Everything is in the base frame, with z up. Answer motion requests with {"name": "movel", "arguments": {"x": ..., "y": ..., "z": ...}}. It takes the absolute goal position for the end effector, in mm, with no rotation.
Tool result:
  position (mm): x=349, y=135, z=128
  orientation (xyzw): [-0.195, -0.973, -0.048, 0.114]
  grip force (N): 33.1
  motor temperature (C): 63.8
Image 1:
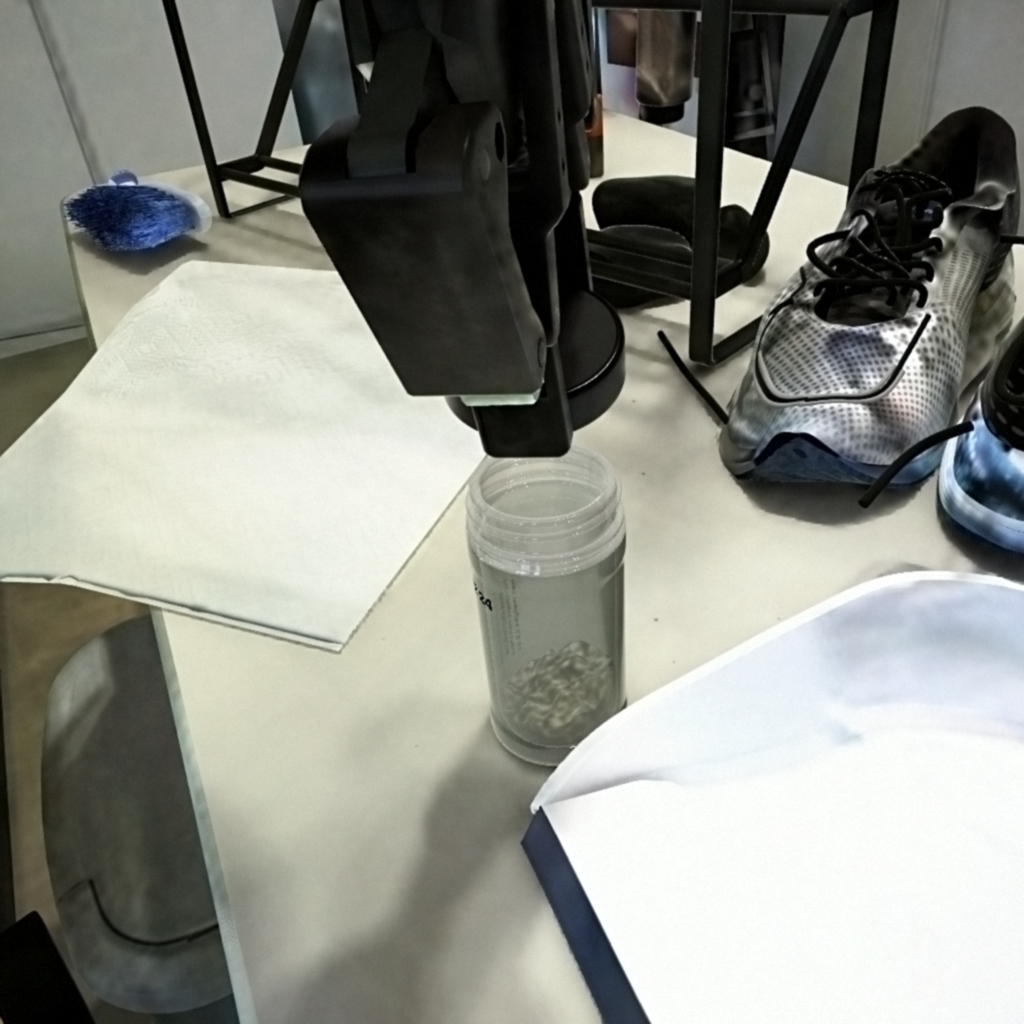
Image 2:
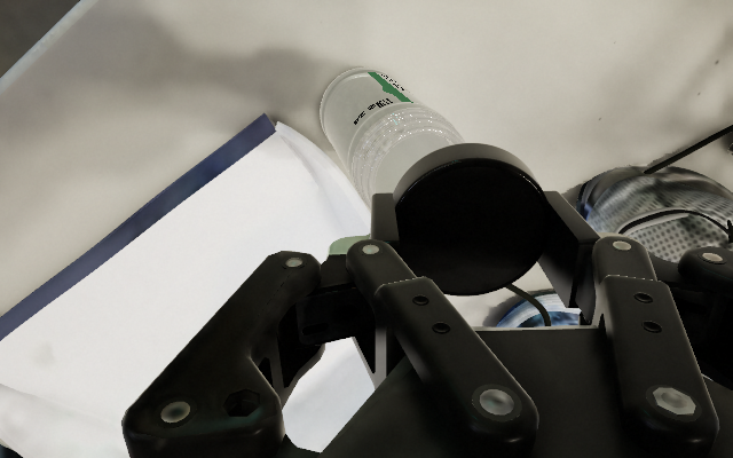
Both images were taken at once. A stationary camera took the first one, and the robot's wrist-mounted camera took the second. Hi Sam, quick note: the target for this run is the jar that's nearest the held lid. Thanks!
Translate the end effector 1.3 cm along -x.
{"name": "movel", "arguments": {"x": 336, "y": 135, "z": 128}}
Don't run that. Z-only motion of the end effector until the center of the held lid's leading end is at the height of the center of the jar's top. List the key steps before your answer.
Now at x=349, y=135, z=128
Move by x=0, y=0, z=-32
x: 349 + 0 = 349
y: 135 + 0 = 135
z: 128 - 32 = 96
=> {"name": "movel", "arguments": {"x": 349, "y": 135, "z": 96}}
